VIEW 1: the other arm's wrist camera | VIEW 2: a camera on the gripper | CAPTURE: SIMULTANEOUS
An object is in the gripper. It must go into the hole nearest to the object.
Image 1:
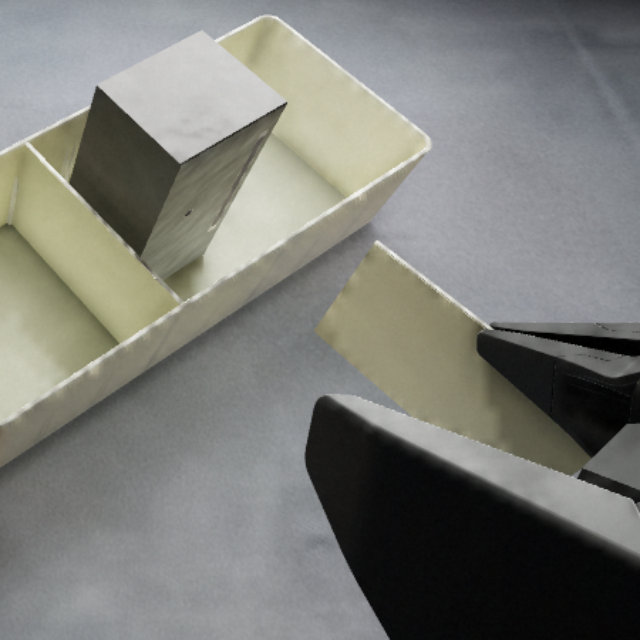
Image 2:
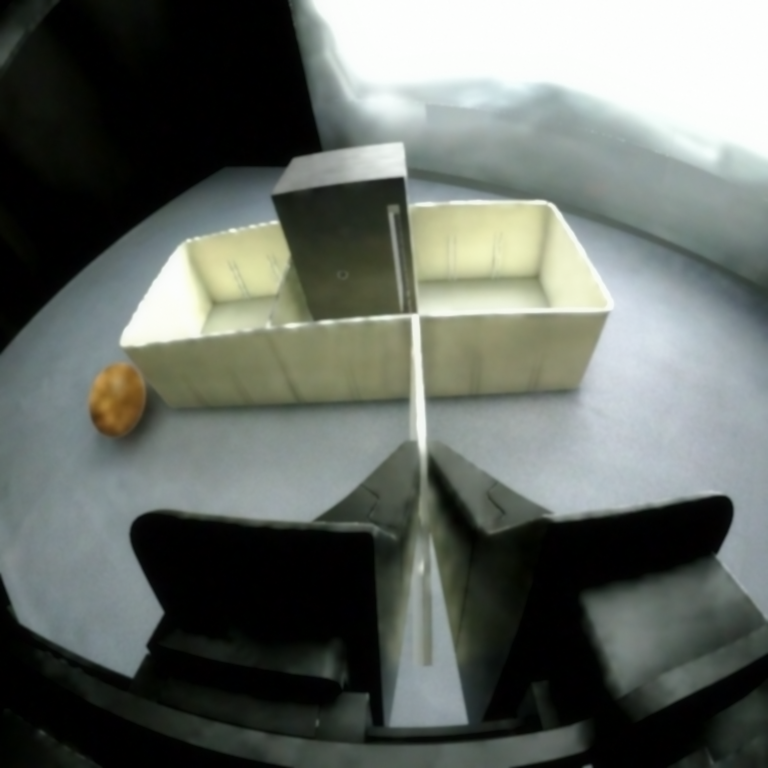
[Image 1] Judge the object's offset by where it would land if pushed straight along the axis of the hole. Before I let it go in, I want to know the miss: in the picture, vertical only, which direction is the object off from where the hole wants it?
Down

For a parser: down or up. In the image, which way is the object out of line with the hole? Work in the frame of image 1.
down

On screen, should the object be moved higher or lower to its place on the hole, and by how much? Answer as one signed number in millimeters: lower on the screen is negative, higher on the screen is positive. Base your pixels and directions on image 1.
+1.5 mm

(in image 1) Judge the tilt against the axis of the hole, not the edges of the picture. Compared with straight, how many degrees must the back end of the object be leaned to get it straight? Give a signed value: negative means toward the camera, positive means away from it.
+3°

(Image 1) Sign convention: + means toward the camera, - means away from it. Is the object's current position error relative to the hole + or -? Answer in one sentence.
The error is -.

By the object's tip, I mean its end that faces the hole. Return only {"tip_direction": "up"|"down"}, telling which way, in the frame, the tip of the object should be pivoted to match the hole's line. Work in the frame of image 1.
{"tip_direction": "up"}
